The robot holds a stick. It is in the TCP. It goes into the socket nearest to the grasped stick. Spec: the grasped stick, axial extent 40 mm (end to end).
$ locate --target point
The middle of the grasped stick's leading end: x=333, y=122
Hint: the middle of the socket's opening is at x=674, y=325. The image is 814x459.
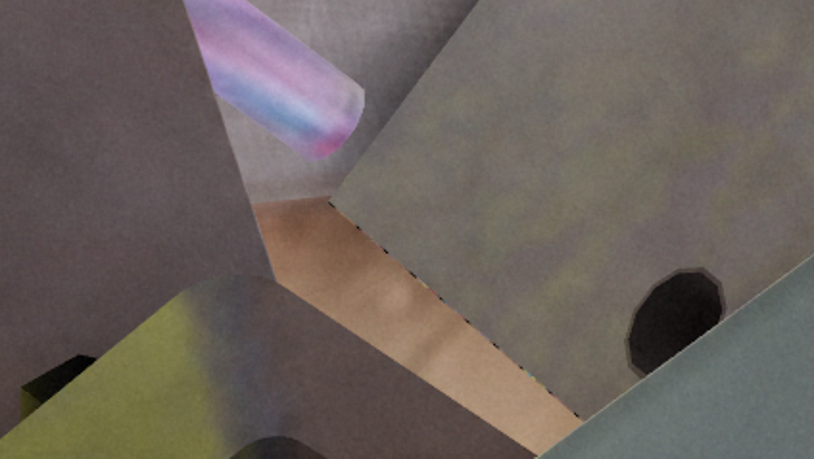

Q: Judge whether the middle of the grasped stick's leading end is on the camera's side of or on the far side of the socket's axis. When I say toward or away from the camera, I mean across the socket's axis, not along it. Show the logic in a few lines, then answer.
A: Leading end at x=333, y=122, socket at x=674, y=325
Gap along the axis ≈ 36.6 mm
Pushed straight in, it lands at x=686, y=380
Its miss has a component of 42.7 px towards the camera
Scale that way ≈ 10.17 px/mm
Offset = 42.7 / 10.17 = 4.2 mm
Final answer: Camera's side
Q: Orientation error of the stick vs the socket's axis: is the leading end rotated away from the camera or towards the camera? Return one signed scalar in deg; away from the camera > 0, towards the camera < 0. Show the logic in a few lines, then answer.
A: Leading end at x=333, y=122
10 mm back along its center line: x=226, y=43
If it were straight, that would be at x=226, y=44
The difference has a component of 1.3 px away from the camera
At about 8.4 px/mm, that's 1.3 / 8.4 = 0.2 mm
Its rear end leans asin(0.2 / 10) = 1° that way, so its leading end points towards the camera
Final answer: -1
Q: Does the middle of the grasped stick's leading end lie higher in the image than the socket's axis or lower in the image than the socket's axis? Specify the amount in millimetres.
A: Lower, 2.7 mm
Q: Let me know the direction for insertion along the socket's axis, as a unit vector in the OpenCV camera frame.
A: [0.74, 0.55, 0.39]
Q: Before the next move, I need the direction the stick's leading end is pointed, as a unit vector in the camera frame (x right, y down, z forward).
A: [0.75, 0.55, 0.37]
